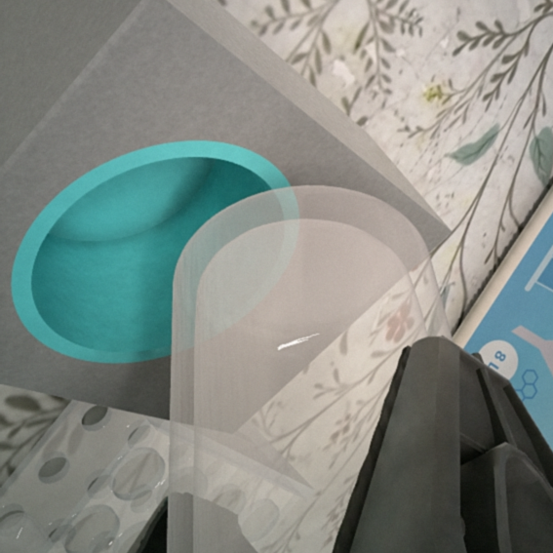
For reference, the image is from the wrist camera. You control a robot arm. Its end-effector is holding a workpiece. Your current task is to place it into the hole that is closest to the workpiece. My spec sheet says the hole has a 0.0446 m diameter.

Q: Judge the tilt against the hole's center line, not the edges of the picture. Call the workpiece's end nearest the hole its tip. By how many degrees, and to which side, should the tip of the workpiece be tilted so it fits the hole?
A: 20° to the left
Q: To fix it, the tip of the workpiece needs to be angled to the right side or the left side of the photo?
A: It needs to be angled to the left side.
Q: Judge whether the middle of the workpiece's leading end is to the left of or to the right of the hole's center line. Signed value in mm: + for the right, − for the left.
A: +19.9
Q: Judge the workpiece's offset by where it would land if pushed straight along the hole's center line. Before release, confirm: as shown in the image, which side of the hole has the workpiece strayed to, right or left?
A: Right
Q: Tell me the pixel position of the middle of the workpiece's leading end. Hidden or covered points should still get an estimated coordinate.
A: (301, 265)
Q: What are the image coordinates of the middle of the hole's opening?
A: (166, 263)
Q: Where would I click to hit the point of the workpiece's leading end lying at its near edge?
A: (267, 183)
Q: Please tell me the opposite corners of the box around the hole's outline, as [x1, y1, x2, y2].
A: [31, 156, 284, 352]
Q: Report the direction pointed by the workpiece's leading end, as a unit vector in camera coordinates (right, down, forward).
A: [-0.10, -0.76, 0.64]
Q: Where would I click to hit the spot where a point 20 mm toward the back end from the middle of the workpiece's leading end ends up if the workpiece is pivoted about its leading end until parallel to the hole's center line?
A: (356, 351)
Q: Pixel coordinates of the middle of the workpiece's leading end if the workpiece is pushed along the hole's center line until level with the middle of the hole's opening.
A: (274, 224)
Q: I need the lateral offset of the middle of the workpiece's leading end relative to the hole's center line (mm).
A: 20.4
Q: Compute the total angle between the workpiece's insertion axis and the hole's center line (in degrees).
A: 20
